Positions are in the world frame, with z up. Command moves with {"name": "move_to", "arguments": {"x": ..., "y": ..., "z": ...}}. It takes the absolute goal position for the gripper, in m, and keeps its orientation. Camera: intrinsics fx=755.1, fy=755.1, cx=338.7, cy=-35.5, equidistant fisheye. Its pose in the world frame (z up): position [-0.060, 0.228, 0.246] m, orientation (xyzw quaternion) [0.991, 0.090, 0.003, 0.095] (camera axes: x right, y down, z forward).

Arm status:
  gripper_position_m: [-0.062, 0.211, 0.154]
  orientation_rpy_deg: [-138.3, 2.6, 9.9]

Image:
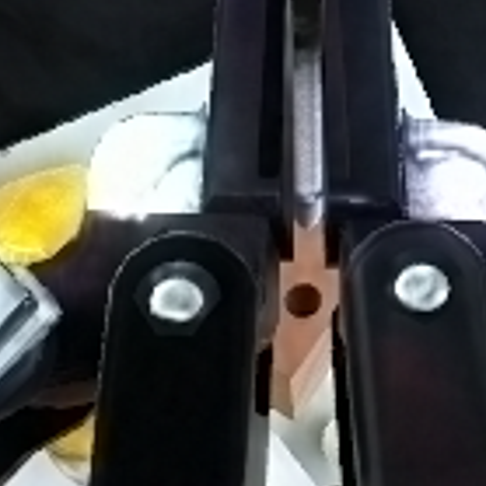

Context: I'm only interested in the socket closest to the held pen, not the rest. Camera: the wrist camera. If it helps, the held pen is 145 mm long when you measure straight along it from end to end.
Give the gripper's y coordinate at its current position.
0.211
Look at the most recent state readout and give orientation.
[-138.3, 2.6, 9.9]
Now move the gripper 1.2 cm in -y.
{"name": "move_to", "arguments": {"x": -0.062, "y": 0.199, "z": 0.154}}
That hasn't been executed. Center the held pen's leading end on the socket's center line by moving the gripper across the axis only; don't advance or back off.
{"name": "move_to", "arguments": {"x": -0.061, "y": 0.204, "z": 0.166}}
